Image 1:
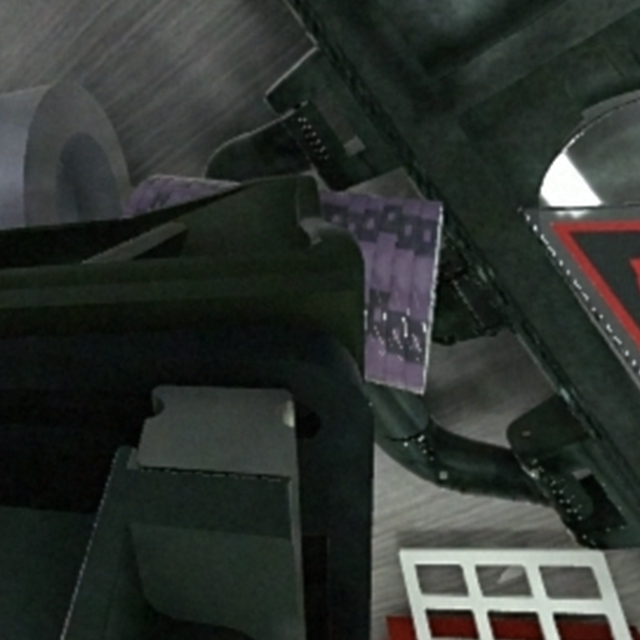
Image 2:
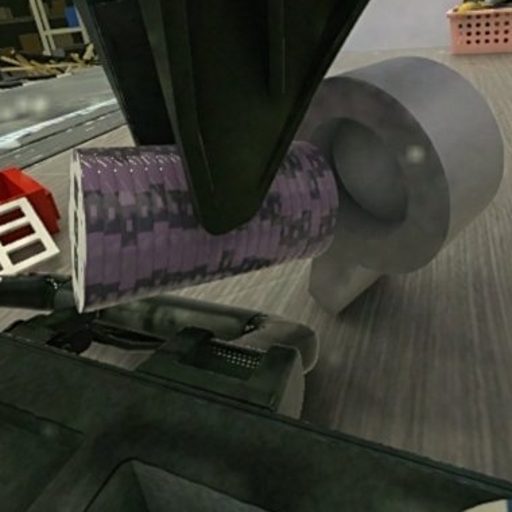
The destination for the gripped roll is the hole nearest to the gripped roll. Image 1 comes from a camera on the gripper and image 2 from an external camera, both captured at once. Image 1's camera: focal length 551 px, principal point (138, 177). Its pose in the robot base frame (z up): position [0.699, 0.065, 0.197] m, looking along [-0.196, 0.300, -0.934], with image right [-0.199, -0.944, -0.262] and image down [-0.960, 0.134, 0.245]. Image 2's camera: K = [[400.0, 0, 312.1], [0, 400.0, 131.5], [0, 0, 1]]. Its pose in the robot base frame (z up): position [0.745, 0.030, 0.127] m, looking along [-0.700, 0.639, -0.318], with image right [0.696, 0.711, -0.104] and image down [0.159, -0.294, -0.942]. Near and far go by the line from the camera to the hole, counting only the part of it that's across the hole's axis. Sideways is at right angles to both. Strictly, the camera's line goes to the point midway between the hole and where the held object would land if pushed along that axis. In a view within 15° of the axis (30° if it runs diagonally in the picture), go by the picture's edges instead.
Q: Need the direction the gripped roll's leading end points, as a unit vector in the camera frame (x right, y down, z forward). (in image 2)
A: [0.81, -0.01, 0.58]

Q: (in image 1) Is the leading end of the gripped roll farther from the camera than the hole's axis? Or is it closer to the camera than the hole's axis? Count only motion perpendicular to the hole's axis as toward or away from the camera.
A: farther

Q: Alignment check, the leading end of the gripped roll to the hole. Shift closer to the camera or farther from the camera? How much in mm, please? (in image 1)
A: 9.2 mm closer

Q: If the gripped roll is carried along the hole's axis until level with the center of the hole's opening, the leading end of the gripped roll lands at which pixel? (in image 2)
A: (326, 185)

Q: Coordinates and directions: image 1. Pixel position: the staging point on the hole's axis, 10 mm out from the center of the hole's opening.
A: (130, 210)

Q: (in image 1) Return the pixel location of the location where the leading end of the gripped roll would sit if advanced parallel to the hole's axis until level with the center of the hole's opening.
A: (110, 252)

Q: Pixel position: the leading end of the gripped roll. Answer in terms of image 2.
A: (302, 198)

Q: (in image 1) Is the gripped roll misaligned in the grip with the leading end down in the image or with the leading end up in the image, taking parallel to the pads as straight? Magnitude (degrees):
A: 1° up

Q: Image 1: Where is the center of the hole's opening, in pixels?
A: (94, 214)

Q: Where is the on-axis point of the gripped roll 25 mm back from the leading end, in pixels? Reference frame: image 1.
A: (241, 262)

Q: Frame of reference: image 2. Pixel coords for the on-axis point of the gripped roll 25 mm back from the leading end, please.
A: (234, 207)

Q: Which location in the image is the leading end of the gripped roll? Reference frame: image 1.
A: (151, 248)

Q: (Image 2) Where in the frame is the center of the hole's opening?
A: (352, 179)

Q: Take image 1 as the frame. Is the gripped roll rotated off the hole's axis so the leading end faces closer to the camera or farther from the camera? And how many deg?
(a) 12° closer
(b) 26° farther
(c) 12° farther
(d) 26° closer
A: c

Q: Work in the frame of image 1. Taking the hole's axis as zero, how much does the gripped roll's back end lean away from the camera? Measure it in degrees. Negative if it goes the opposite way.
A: -12

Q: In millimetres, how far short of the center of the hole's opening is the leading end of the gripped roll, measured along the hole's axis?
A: 11.8 mm

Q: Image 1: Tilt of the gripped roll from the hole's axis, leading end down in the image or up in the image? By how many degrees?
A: 13° up

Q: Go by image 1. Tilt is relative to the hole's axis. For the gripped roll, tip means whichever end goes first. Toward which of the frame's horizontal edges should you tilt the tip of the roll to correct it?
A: Toward the bottom edge

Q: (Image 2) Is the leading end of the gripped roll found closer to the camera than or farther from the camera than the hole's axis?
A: farther
